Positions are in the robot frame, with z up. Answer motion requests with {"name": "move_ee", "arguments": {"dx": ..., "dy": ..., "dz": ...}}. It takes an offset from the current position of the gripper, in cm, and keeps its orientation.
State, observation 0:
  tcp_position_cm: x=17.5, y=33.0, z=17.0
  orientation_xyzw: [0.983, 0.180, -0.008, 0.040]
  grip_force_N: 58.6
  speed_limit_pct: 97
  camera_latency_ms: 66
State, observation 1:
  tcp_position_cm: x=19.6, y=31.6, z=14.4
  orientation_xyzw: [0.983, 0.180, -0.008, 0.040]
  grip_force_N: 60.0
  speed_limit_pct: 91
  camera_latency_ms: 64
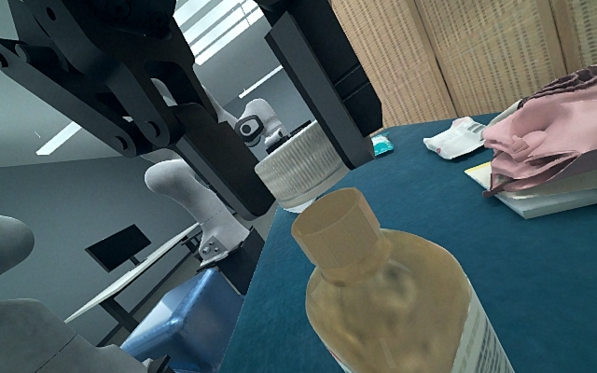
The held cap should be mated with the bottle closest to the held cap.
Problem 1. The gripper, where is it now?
x=19.6, y=31.6, z=14.4

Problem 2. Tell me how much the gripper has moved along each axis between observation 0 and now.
x=2.1, y=-1.4, z=-2.6

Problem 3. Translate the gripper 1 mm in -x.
{"name": "move_ee", "arguments": {"dx": -0.1, "dy": 0.0, "dz": 0.0}}

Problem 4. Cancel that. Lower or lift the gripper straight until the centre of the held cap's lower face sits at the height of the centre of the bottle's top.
{"name": "move_ee", "arguments": {"dx": 0.0, "dy": 0.0, "dz": -1.2}}
